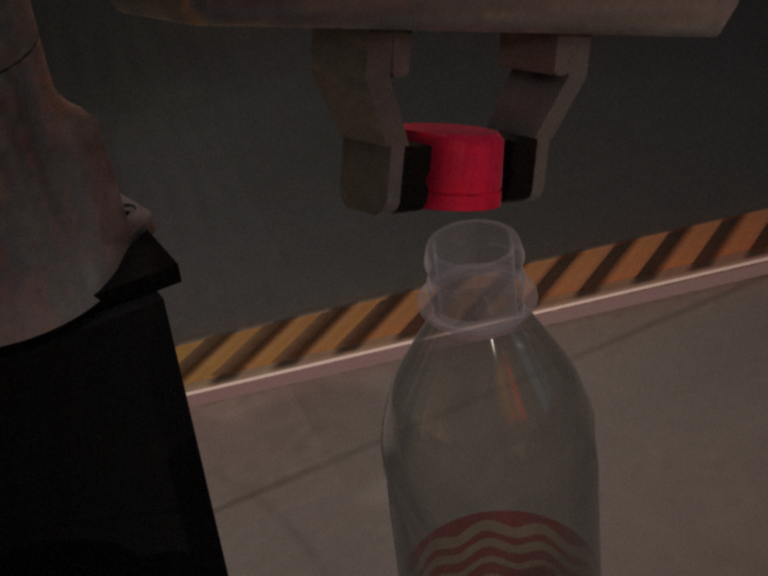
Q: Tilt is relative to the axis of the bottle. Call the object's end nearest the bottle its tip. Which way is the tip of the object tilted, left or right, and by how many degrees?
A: Left, 9 degrees

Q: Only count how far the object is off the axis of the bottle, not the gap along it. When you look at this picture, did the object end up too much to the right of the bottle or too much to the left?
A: left

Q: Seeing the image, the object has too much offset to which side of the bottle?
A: The left

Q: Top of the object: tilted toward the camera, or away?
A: Away

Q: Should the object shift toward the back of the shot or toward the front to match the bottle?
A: Toward the front
